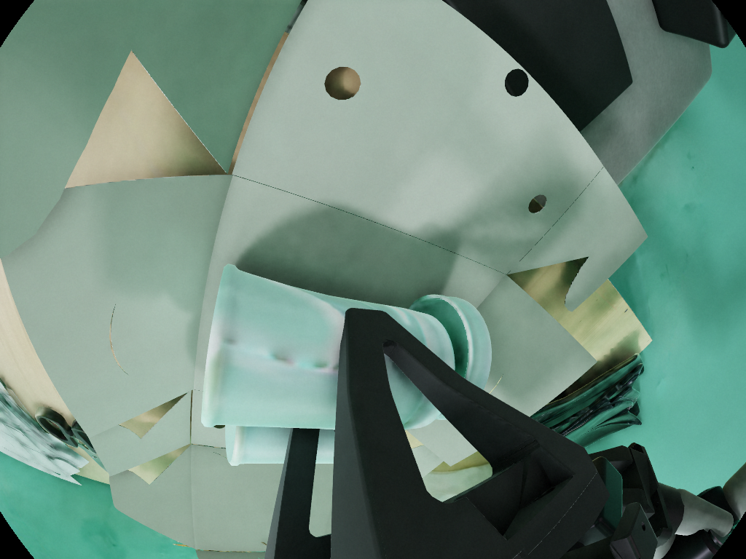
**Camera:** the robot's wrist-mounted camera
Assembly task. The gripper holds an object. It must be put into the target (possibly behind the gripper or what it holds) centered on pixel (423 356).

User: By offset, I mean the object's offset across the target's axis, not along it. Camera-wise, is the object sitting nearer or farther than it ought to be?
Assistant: farther
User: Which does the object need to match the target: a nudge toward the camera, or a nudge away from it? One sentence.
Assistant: It needs a nudge toward the camera.
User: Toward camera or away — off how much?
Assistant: 2.5 mm away from the camera.
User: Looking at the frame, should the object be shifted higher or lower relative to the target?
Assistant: Higher
